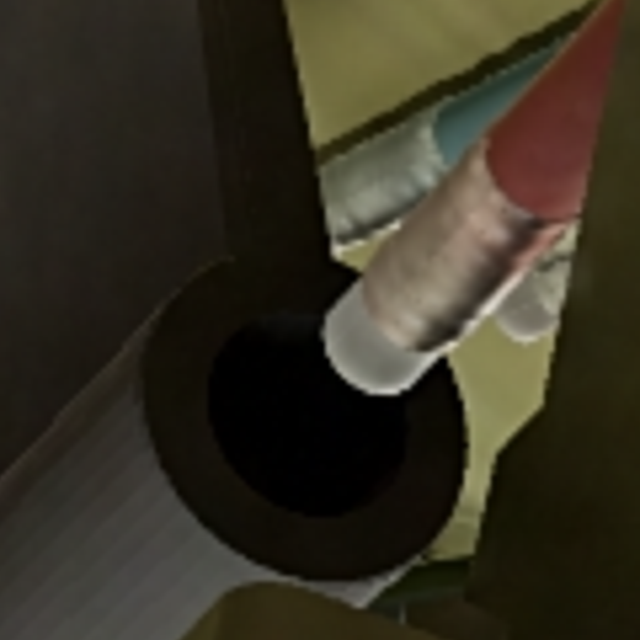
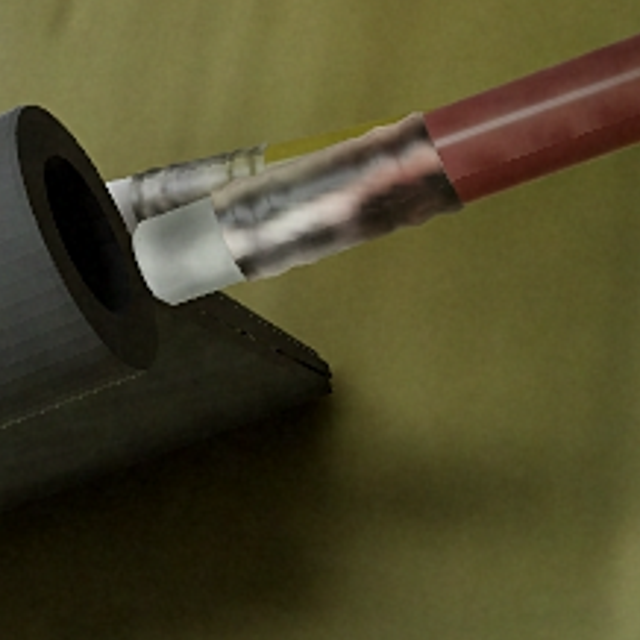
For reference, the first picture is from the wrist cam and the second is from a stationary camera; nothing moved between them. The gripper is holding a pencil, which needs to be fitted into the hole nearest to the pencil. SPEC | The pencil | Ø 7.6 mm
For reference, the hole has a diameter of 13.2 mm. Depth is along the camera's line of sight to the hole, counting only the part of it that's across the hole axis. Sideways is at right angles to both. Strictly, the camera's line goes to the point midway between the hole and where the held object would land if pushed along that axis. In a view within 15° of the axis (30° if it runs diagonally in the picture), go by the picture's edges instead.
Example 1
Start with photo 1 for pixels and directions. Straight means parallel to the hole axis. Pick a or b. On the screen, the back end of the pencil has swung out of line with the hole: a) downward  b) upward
b

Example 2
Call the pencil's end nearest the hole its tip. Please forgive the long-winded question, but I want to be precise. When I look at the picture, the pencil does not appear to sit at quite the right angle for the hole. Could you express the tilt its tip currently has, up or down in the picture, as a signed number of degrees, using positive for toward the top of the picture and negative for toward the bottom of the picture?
-2°

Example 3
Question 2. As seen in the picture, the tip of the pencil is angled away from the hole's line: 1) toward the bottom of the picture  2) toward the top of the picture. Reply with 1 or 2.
1

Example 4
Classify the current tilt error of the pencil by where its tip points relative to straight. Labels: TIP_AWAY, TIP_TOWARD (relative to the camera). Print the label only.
TIP_TOWARD

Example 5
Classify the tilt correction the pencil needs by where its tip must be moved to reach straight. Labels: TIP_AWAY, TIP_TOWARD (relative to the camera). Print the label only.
TIP_AWAY

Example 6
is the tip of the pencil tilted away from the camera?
no

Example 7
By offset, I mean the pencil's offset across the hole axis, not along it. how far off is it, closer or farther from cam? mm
farther, 4.2 mm

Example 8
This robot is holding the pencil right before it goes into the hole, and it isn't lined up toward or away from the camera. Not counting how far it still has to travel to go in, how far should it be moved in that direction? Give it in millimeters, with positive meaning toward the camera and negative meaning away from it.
+4.2 mm

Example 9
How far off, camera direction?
4.2 mm too far from the camera.
